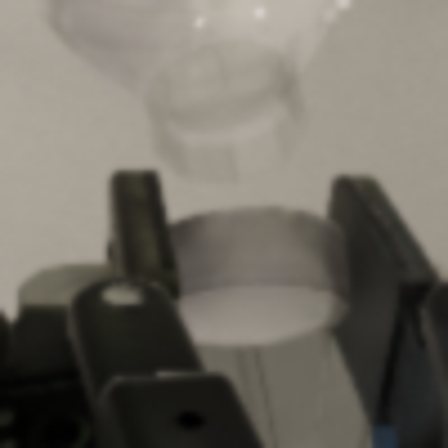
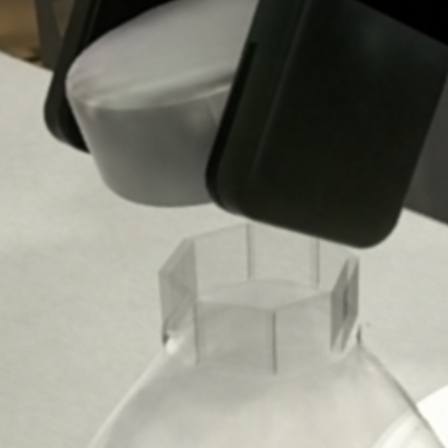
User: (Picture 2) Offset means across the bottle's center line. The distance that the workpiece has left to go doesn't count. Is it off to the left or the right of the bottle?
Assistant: left
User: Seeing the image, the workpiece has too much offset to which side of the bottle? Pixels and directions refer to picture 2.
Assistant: The left
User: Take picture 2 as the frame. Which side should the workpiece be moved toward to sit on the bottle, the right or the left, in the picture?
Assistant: right
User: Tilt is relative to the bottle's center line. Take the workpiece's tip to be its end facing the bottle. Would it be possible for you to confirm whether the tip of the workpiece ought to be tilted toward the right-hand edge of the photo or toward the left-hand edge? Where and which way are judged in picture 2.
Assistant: It ought to be tilted toward the left-hand edge.
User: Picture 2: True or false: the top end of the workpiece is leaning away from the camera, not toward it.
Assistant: False
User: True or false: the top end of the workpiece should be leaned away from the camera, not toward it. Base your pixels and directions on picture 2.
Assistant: True
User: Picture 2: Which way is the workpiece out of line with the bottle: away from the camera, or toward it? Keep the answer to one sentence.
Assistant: It is out of line toward the camera.
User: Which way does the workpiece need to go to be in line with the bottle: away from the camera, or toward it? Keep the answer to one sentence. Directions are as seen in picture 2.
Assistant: It needs to go away from the camera.
